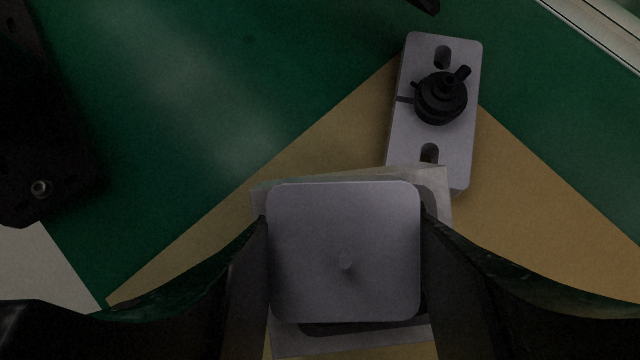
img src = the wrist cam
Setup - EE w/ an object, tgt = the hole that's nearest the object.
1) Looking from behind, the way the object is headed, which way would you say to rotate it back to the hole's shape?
Counterclockwise.
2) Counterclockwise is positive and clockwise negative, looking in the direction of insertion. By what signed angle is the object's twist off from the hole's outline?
-5.4°
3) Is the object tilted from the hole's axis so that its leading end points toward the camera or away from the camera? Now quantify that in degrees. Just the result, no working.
Toward, 0.2°
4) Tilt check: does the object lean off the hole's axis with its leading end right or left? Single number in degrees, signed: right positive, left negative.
1.3
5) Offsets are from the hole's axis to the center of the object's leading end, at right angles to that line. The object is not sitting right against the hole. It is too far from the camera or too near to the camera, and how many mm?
Too near to the camera, by 14.3 mm.
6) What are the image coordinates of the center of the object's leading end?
(341, 238)
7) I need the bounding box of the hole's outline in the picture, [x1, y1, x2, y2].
[292, 193, 436, 329]
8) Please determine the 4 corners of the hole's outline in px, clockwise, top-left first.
(292, 209), (424, 193), (436, 313), (307, 329)
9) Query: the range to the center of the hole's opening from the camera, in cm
16.7 cm
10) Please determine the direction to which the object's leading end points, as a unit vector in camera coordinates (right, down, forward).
[0.02, -0.10, 0.99]
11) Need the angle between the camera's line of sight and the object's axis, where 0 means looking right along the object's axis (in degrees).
14.9°
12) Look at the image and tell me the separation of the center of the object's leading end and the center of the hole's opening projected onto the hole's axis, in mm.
4.7 mm
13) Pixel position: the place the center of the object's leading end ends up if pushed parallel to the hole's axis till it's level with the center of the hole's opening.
(340, 235)
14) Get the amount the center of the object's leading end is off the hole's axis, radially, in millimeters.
15.6 mm
